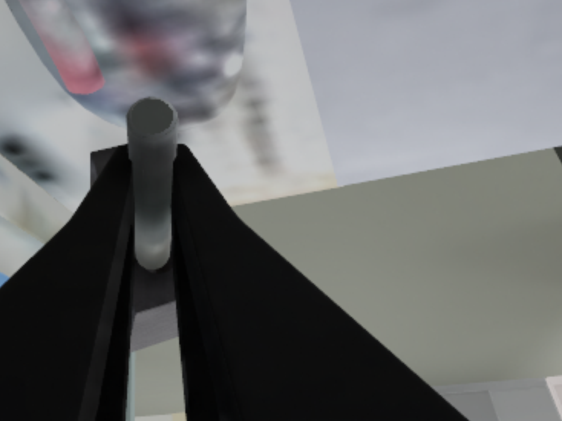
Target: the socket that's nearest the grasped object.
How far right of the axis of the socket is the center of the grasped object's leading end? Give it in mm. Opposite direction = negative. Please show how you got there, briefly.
Leading end at [152, 253], socket at [158, 254]
Gap along the axis ≈ 0.6 mm
Pushed straight in, it lands at [152, 254]
Its miss has a component of 5.6 px left
Scale that way ≈ 3.79 px/mm
Offset = 5.6 / 3.79 = 1.5 mm
Answer: -1.5
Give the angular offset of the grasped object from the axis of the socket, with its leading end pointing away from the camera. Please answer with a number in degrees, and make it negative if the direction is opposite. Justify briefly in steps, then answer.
If it were straight, the grasped object would be seen about 21° from end-on
It's seen about 20° from end-on
Its rear end leans 21 - 20 = 1° toward the camera, so its leading end points away from the camera
Answer: 1
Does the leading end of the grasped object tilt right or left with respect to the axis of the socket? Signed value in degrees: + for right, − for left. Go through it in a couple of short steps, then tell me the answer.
Leading end at [152, 253]
50 mm back along its center line: [152, 159]
If it were straight, that would be at [175, 158]
The difference has a component of 21.7 px left
At about 5.16 px/mm, that's 21.7 / 5.16 = 4.2 mm
Its rear end leans asin(4.2 / 50) = 5° that way, so its leading end points right
Answer: 5
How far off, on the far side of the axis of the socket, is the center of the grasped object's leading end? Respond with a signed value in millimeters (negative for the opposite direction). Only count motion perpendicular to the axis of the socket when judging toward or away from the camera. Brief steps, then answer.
Leading end at [152, 253], socket at [158, 254]
Gap along the axis ≈ 0.6 mm
Pushed straight in, it lands at [152, 254]
Its miss has a component of 1.9 px toward the camera
Scale that way ≈ 3.73 px/mm
Offset = 1.9 / 3.73 = 0.5 mm
Answer: -0.5
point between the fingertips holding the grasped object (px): [152, 166]
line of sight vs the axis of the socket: 21 deg
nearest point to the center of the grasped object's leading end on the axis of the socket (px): [158, 253]
